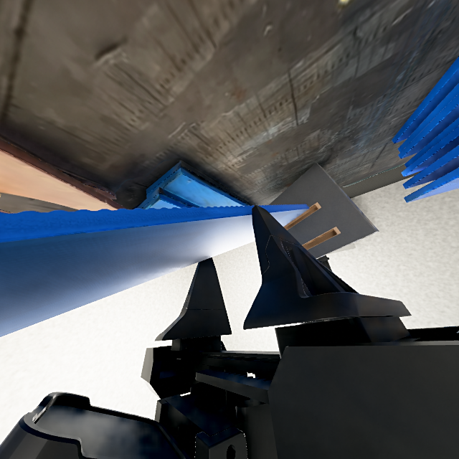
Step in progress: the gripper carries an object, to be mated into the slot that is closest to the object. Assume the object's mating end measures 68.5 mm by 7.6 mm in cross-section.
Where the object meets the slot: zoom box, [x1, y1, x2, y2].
[150, 70, 410, 330]
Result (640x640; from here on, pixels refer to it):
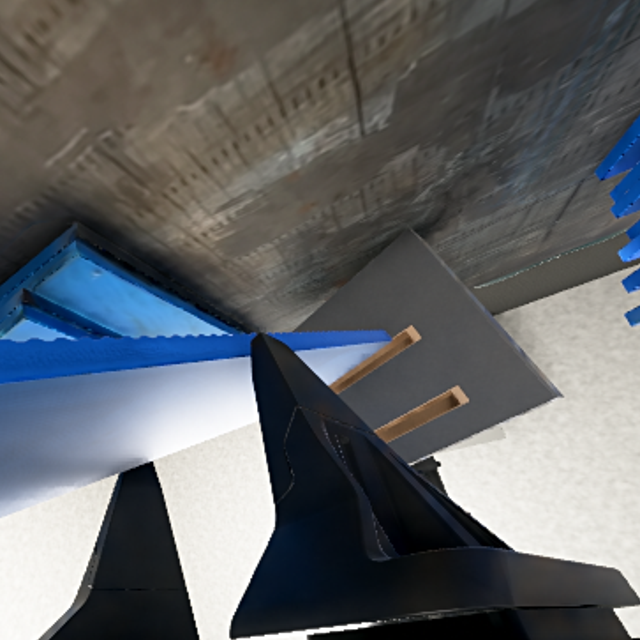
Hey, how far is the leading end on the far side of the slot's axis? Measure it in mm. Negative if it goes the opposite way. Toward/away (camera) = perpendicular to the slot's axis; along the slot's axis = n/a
-1
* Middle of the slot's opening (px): x=361, y=369
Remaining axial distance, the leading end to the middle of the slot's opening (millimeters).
Unclear from this far: roughly 10 to 38 mm. A closer look would settle it.
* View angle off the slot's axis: 25°
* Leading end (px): x=340, y=369
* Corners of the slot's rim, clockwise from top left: x=318, y=391, x=405, y=330, x=414, y=341, x=324, y=402
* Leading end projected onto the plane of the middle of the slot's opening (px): x=362, y=372
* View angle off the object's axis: 22°
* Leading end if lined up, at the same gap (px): x=340, y=366
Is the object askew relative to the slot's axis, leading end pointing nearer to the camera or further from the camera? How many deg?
7° further
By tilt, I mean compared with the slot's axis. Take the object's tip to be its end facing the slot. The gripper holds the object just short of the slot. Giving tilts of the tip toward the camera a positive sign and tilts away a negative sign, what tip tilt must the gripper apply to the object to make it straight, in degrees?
+7°
